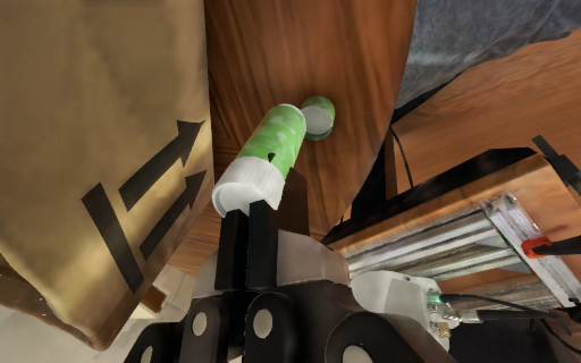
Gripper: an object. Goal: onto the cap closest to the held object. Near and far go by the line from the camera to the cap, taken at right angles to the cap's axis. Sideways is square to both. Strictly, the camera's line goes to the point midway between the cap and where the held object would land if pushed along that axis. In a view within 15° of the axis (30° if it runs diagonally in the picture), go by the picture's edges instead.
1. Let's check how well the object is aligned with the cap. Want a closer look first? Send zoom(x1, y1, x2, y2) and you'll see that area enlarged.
zoom(180, 0, 410, 230)
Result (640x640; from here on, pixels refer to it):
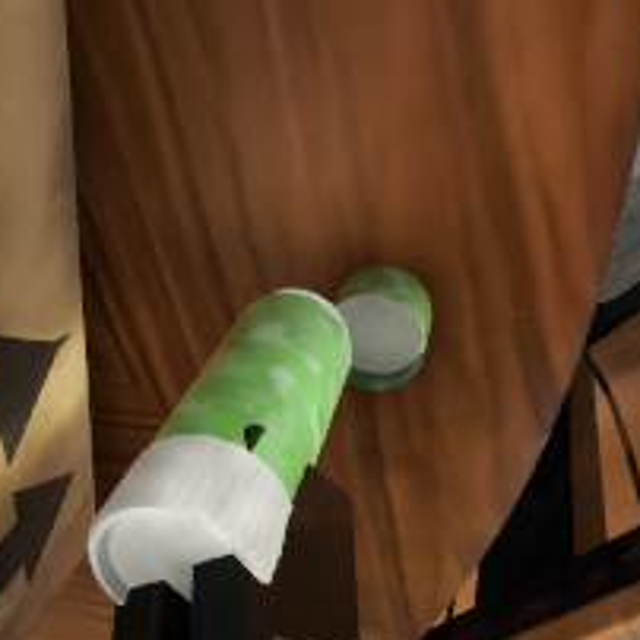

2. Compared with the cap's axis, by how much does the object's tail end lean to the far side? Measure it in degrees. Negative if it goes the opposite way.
0

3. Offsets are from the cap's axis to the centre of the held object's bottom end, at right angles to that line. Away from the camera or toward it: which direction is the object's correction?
Away from the camera.

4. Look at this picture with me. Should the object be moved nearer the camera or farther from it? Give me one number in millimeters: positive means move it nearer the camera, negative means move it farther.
-3 mm

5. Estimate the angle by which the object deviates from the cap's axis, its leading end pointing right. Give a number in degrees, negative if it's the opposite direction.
-1

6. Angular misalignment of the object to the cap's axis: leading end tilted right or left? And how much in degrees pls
left, 1°
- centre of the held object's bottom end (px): [299, 336]
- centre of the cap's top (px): [375, 331]
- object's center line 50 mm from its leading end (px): [189, 551]
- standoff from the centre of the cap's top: 18 mm
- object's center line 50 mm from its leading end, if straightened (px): [184, 551]
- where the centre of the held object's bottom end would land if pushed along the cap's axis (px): [323, 289]
